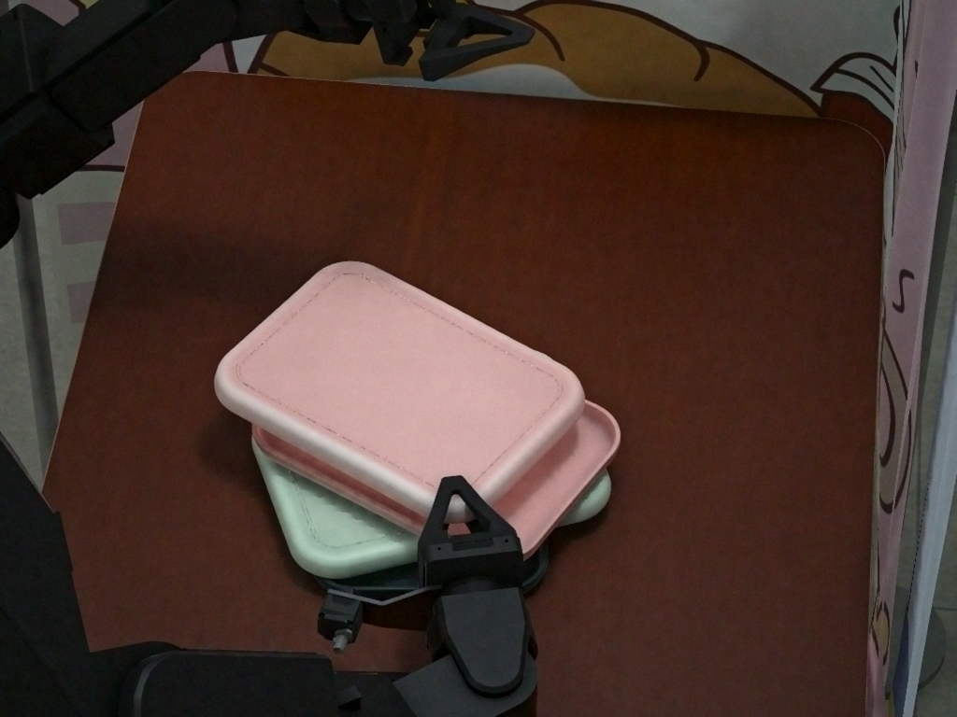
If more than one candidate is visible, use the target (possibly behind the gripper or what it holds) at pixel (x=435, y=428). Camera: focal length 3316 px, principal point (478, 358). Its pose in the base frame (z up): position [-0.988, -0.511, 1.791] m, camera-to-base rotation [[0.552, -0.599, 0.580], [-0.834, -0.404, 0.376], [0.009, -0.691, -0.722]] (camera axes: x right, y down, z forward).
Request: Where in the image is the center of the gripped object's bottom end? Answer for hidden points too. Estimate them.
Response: (399, 393)
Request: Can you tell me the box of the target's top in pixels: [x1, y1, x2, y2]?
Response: [230, 293, 639, 575]
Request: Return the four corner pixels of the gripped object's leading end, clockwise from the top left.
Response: (194, 391), (342, 256), (604, 395), (461, 541)
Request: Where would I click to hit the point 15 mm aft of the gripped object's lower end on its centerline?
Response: (399, 379)
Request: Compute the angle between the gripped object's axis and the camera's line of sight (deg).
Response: 43°
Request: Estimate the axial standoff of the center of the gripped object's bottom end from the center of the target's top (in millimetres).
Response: 18 mm
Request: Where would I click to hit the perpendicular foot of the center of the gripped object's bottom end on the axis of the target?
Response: (435, 411)
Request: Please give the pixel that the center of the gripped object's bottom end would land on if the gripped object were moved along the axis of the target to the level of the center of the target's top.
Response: (399, 410)
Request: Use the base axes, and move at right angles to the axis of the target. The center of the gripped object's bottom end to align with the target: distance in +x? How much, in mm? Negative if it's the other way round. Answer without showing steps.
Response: 0
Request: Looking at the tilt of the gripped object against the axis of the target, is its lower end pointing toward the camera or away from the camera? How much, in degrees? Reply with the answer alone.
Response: 0°
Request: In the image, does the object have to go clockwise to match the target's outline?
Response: No.
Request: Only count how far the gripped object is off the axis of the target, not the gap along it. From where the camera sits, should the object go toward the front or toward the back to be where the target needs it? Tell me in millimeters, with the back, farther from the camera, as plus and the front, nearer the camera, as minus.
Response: -18 mm
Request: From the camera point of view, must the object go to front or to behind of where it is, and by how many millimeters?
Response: To front, 18 mm
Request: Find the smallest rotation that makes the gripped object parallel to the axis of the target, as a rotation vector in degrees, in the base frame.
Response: [0, 0, 0]
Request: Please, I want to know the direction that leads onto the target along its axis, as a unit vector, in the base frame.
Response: [0.00, 0.00, -1.00]
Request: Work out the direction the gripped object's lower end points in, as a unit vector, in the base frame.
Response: [0.01, -0.01, -1.00]
